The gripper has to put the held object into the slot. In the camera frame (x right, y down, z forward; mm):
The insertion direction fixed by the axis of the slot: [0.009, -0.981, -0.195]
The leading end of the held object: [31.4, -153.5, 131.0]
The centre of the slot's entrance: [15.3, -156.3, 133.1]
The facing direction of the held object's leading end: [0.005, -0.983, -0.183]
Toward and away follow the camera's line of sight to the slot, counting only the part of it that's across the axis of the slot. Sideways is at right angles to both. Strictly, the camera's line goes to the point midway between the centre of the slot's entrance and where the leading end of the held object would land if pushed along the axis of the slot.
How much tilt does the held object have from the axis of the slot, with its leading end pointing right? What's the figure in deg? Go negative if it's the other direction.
0

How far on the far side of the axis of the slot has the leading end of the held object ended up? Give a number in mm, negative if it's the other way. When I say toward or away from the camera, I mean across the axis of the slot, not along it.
0

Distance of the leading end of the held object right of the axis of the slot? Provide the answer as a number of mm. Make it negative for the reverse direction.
16

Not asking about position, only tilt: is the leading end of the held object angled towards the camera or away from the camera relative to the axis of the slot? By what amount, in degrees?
away, 1°
